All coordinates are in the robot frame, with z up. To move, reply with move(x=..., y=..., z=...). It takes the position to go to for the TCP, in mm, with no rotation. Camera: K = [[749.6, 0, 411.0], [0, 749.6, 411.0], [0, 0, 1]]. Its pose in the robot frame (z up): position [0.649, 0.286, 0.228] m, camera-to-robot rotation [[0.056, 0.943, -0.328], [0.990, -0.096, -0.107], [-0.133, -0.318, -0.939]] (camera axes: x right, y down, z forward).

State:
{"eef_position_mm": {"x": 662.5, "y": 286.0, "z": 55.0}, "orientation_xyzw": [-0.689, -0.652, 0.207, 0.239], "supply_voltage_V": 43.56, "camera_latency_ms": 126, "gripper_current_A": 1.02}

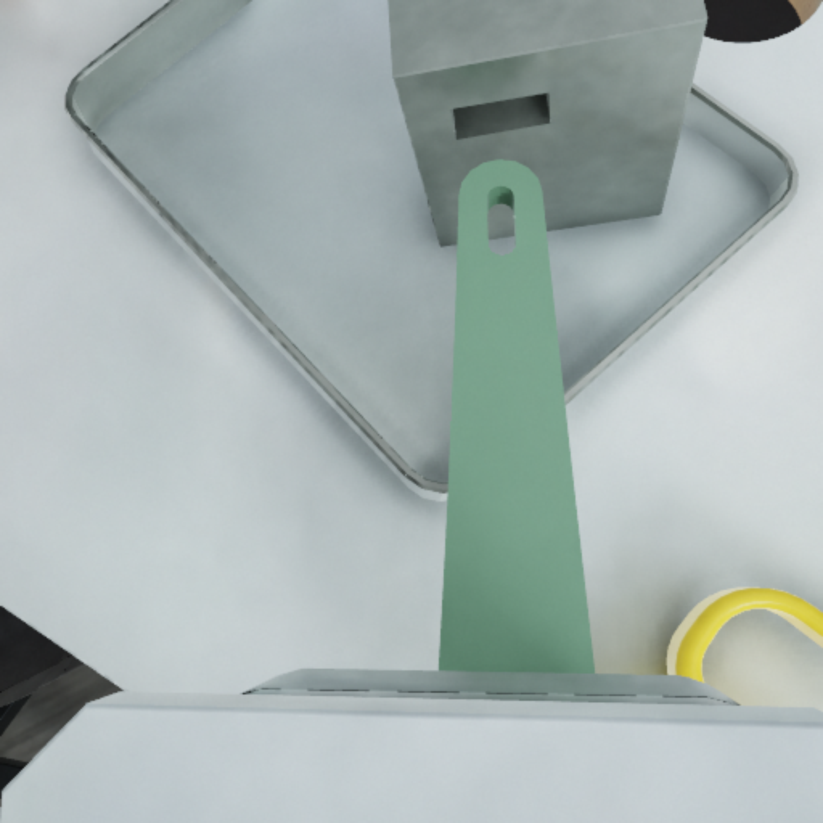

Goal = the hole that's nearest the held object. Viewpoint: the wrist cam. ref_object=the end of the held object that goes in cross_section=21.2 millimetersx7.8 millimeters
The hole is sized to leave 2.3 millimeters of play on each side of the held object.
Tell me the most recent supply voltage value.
43.56 V
